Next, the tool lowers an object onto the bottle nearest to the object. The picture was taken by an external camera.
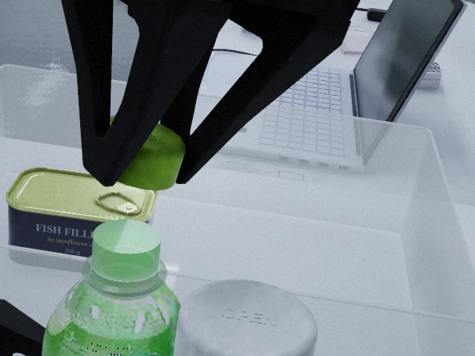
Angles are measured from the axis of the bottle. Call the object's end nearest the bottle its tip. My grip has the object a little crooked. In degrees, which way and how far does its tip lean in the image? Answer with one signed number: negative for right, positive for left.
13°

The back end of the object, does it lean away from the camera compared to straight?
Yes

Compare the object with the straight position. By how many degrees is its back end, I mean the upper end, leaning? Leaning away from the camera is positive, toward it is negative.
+2°

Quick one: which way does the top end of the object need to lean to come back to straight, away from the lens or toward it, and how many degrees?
Toward the lens, 2°

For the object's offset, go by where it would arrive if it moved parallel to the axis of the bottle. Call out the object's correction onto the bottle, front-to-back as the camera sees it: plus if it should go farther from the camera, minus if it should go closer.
+16 mm
